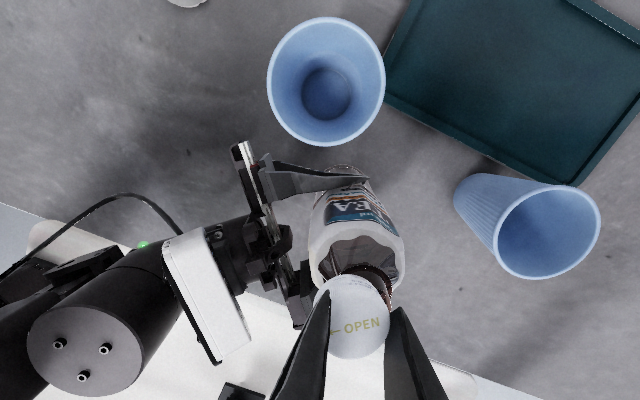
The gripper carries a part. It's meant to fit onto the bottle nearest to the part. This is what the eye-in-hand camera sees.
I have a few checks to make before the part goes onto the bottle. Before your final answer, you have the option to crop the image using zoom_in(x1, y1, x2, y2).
zoom_in(260, 190, 440, 370)
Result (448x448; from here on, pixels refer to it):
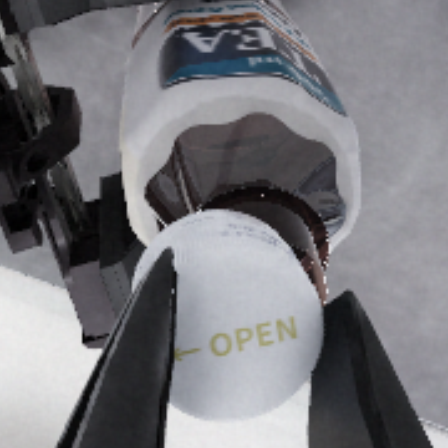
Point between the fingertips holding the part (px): (236, 286)
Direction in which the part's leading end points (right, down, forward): [-0.09, -0.12, 0.99]
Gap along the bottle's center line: 7.0 mm
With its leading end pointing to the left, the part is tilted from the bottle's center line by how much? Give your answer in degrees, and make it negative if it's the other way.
8
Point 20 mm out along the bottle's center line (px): (280, 379)
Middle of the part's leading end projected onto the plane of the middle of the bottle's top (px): (212, 264)
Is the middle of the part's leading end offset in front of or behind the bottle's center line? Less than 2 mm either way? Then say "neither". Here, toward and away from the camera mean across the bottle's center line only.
In front
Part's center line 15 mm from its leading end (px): (233, 338)
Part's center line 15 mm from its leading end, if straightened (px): (222, 354)
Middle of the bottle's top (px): (263, 295)
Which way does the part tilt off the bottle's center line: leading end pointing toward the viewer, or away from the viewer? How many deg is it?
Away, 9 degrees
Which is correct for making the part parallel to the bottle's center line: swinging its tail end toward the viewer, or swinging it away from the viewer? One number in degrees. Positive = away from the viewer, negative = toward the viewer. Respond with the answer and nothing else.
9
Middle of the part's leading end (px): (215, 289)
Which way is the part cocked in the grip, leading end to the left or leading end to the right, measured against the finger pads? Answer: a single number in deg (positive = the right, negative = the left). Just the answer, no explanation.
-1
